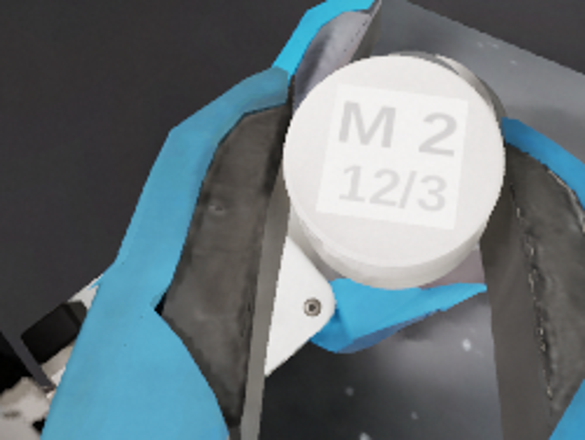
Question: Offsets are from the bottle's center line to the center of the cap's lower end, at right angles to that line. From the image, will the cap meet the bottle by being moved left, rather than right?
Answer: Yes

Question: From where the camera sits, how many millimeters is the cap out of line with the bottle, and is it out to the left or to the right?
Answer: 3 mm, to the right

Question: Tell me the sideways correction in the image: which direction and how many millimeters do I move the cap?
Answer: Left, 3 mm

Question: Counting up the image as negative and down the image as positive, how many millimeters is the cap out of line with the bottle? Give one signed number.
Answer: +21 mm

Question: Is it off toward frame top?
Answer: No

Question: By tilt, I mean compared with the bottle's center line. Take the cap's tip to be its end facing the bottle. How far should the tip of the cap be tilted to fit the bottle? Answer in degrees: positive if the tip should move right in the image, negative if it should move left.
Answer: +10°

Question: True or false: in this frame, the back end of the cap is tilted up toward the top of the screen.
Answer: True

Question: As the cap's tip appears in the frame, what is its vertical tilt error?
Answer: Tip tilted down

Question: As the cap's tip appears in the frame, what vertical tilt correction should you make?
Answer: Tip tilted up
